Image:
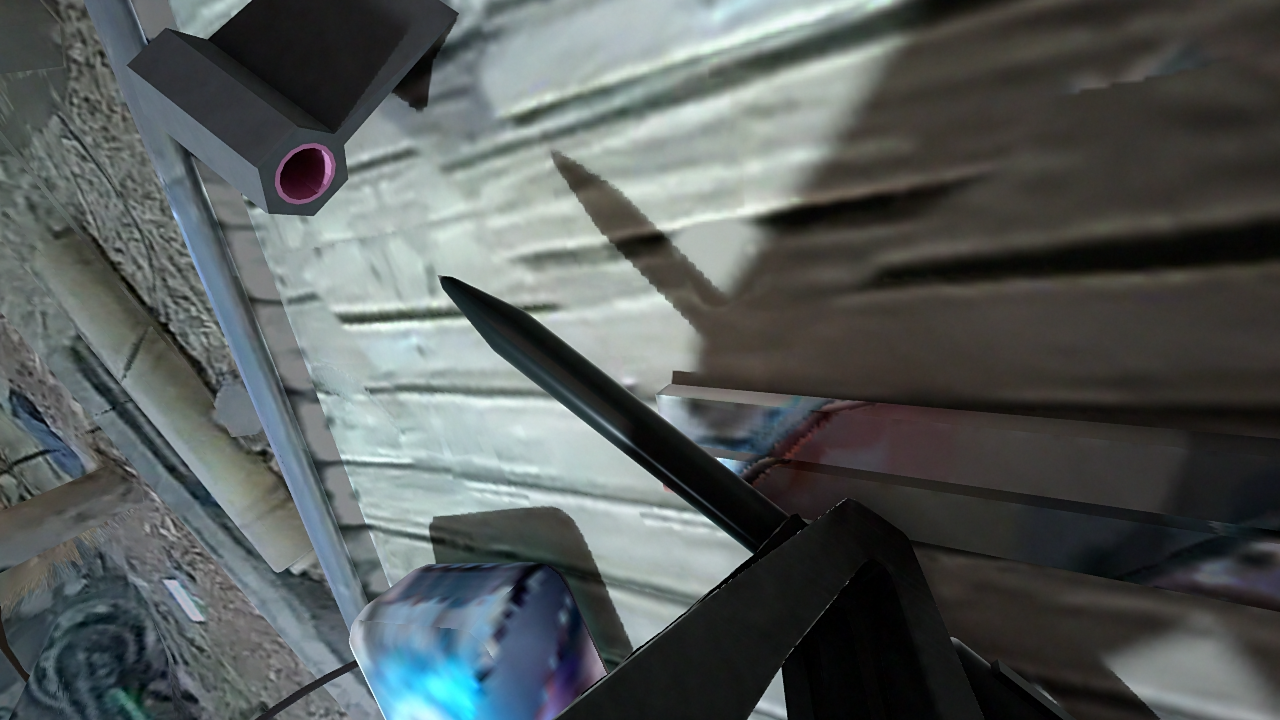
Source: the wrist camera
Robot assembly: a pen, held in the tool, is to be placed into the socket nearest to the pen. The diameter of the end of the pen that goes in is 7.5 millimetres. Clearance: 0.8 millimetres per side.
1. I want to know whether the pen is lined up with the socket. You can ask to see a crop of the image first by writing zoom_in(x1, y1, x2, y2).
zoom_in(180, 50, 600, 470)
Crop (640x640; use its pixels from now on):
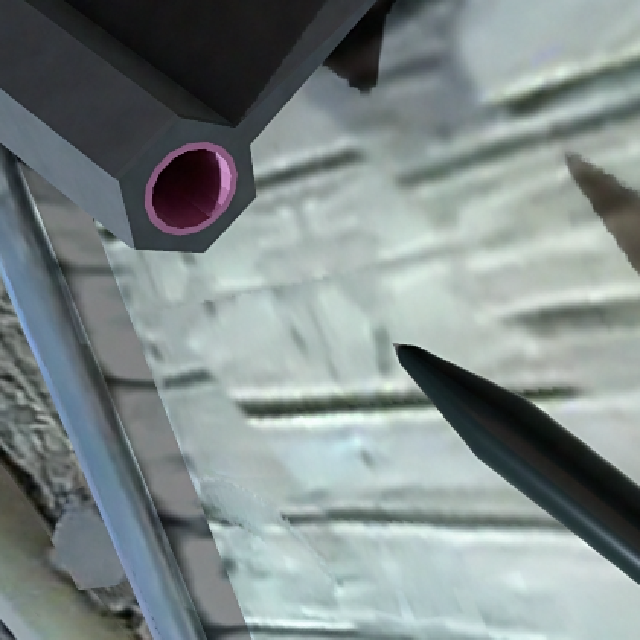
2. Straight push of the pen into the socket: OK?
Not yet. Swing the pen's tail end 10° towards the camera, pivoting on its leading end. Then slide it straight in.
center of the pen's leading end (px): (392, 342)
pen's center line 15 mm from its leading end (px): (510, 435)
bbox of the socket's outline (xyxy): [152, 148, 230, 228]
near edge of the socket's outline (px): (163, 167)
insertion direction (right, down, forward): [-0.78, -0.57, 0.26]
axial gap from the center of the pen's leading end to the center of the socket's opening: 30 mm
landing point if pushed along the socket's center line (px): (195, 190)
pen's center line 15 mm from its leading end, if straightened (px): (503, 428)
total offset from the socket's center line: 0 mm
